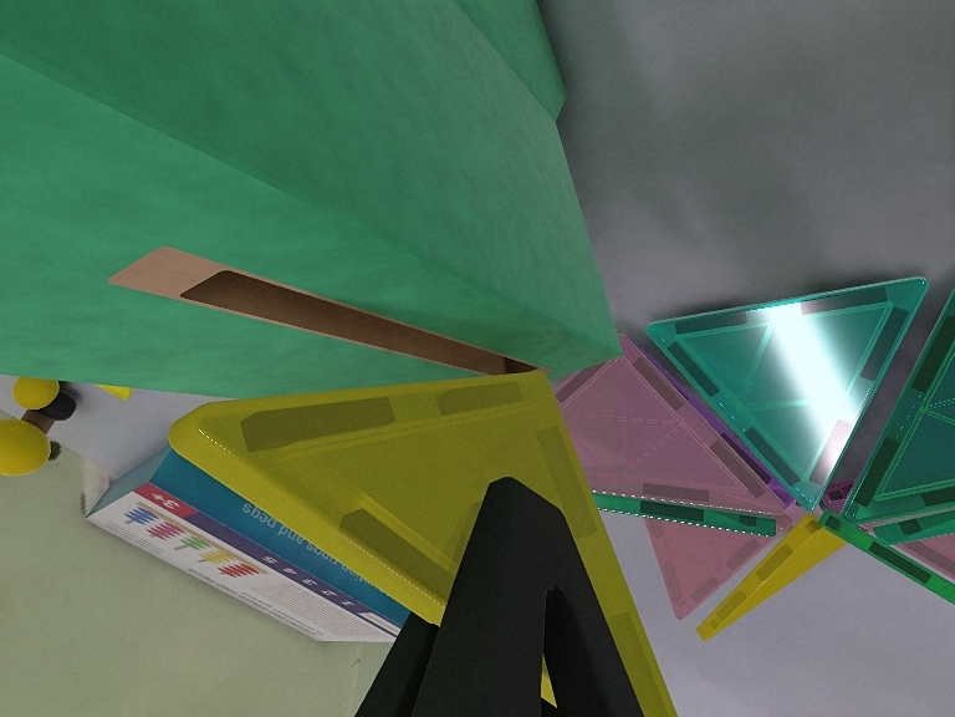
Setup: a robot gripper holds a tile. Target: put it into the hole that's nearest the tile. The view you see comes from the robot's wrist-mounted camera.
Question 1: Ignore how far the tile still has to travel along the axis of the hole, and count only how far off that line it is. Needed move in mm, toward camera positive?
-3 mm

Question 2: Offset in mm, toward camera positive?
3 mm

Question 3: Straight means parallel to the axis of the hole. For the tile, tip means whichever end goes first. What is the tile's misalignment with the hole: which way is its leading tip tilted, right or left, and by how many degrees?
Left, 8 degrees

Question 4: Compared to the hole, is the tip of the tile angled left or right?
Left.

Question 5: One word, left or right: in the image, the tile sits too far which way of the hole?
left

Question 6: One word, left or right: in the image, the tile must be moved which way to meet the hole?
right

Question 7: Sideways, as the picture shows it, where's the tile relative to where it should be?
Too far left

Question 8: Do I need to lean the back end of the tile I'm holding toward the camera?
Yes.

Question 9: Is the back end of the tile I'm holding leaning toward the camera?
No.

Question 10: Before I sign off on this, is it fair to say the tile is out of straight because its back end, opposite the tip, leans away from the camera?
Yes
